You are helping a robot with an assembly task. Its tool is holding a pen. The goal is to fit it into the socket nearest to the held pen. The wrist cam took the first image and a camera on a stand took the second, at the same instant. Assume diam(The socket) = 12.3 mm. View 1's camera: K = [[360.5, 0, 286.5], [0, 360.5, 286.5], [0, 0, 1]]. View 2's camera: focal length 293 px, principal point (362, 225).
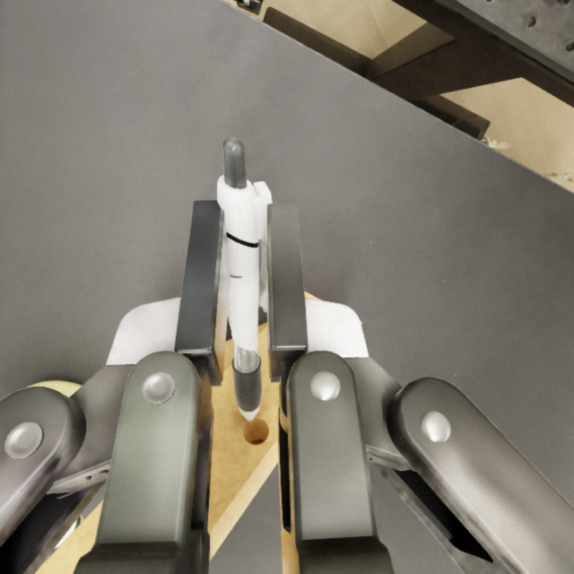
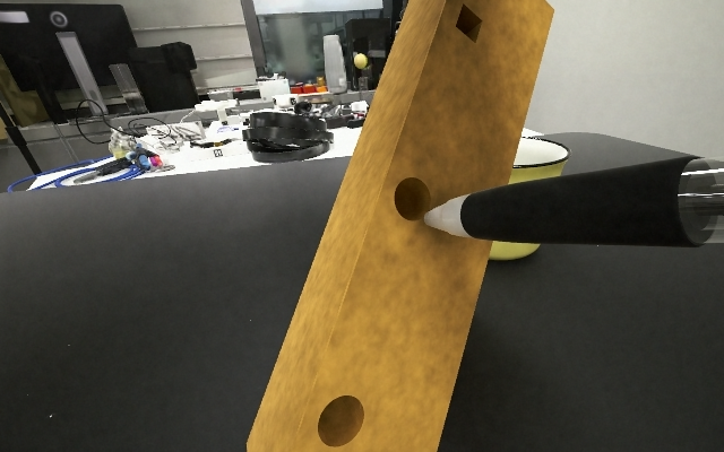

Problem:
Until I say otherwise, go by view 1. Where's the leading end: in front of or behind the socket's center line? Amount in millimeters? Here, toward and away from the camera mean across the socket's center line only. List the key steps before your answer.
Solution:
View 1: leading end at (249, 417), socket at (256, 431)
View 2: leading end at (429, 218), socket at (413, 199)
Let g be the gap along the axis, d the offset away from view 1's camera, and s the offset to the right in view 1
s ≈ -2.2 mm
In view 1 it looks 6.8 mm out along the axis: 0.36 g + 0.93 d + 0.02 s = 6.8
In view 2 it looks 3.7 mm out along the axis: 0.58 g + 0.21 d - 0.79 s = 3.7
Solving: g = 0.8 mm, d = 7.0 mm
So: Behind, 7.0 mm
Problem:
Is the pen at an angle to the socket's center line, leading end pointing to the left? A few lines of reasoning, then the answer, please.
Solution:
Leading end at (249, 417)
50 mm back along its center line: (246, 365)
If it were straight, that would be at (243, 363)
The difference has a component of 3.5 px to the right
At about 2.63 px/mm, that's 3.5 / 2.63 = 1.3 mm
Its back end leans asin(1.3 / 50) = 1° that way, so its leading end points to the left
So: Yes
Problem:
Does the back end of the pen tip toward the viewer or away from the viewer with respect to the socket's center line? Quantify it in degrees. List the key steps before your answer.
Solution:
Leading end at (249, 417)
50 mm back along its center line: (246, 365)
If it were straight, that would be at (243, 363)
The difference has a component of 2.1 px toward the viewer
At about 2.28 px/mm, that's 2.1 / 2.28 = 0.9 mm
Its back end leans asin(0.9 / 50) = 1° that way, so its leading end points away from the viewer
So: Toward, 1°
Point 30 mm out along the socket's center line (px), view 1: (253, 403)
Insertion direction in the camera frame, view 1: [-0.02, 0.68, 0.74]
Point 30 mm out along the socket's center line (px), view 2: (504, 184)
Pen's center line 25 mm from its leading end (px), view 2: (501, 214)
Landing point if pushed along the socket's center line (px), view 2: (427, 218)
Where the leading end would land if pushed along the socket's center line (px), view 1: (250, 417)
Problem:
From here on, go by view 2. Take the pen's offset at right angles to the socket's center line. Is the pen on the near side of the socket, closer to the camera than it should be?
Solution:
No
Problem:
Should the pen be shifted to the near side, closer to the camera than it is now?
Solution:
Yes
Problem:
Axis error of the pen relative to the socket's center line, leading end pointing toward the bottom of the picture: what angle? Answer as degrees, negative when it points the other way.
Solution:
1
